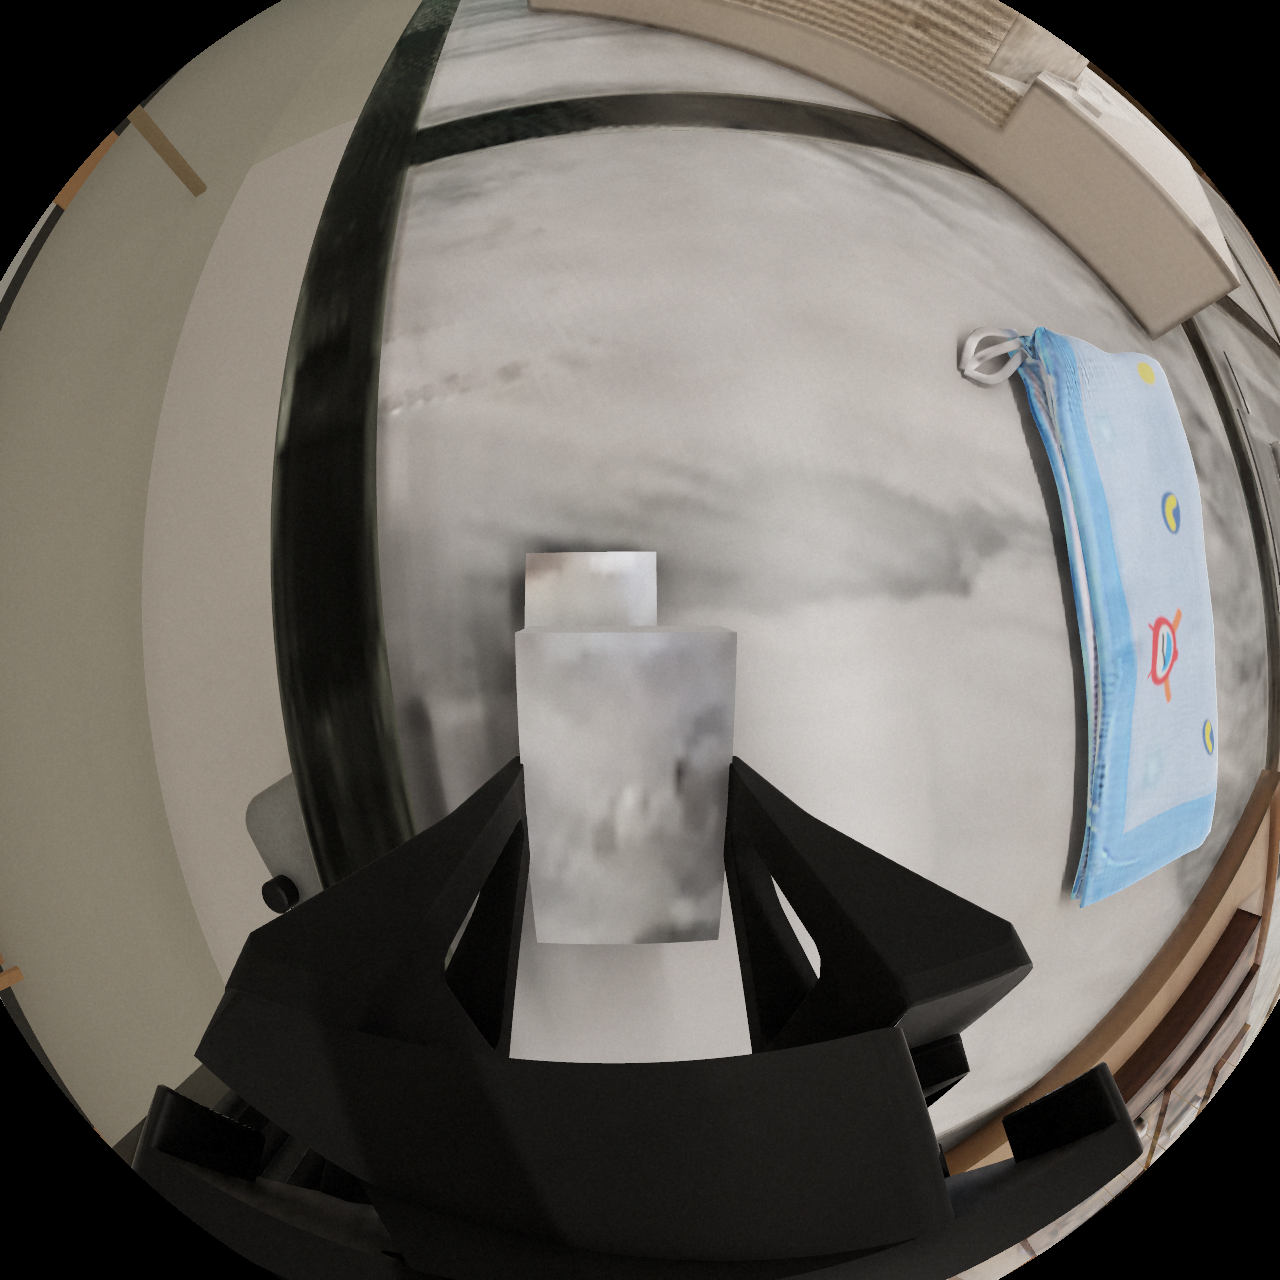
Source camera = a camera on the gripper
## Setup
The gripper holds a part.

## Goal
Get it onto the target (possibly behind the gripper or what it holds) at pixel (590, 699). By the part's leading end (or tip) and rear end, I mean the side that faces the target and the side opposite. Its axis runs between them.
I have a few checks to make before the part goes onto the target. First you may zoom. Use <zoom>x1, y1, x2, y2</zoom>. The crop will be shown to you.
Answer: <zoom>40, 350, 830, 1140</zoom>
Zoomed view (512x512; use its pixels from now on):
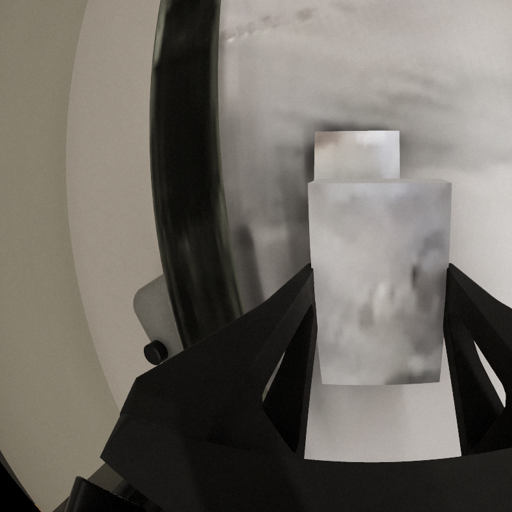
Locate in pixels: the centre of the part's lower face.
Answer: (379, 279)
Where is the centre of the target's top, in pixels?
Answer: (356, 226)
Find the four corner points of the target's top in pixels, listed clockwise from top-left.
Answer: (314, 130), (400, 130), (400, 318), (316, 317)
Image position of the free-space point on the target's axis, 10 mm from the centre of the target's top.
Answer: (354, 228)
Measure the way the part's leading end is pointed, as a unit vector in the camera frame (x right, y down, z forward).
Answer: [-0.04, -0.11, 0.99]
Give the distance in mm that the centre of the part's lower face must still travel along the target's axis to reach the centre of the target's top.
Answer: Unclear from nearly end-on: probably 0 to 10 mm. A look from the side would help.
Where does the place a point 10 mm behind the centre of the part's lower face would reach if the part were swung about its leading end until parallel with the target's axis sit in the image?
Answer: (379, 285)
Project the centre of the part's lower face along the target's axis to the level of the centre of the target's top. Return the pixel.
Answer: (379, 274)
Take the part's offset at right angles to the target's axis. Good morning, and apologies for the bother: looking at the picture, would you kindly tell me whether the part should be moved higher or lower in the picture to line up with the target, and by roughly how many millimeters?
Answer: Higher, by 19.8 mm
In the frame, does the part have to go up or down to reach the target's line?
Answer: It has to go up in the frame.
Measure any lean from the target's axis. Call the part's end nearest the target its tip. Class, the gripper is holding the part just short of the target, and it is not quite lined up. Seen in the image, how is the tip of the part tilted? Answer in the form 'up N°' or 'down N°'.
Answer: up 9°
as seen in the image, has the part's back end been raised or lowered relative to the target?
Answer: it's been lowered.
